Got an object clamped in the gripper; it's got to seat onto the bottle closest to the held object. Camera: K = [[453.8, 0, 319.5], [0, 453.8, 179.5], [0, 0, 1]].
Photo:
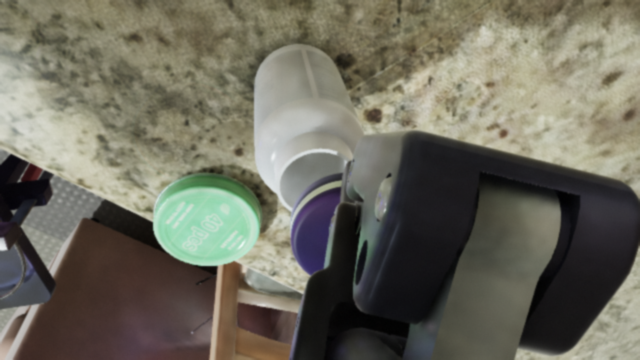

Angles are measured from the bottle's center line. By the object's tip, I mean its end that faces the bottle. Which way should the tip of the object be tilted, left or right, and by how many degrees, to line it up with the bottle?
Left, 2 degrees
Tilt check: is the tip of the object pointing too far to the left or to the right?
right
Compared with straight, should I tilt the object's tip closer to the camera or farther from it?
Closer to the camera.
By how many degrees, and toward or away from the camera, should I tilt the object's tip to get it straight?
8 degrees, toward the camera.
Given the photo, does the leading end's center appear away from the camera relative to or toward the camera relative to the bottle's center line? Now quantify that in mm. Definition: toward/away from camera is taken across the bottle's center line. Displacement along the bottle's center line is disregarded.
away, 2.8 mm
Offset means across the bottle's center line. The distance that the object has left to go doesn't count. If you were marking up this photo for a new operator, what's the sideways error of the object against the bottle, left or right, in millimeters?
Right, 7.0 mm
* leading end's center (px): [344, 220]
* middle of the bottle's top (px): [317, 184]
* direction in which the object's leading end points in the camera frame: [-0.06, -0.45, 0.89]
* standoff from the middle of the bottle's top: 21.8 mm
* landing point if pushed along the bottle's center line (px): [335, 186]
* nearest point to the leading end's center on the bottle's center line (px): [324, 219]
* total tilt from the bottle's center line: 8°
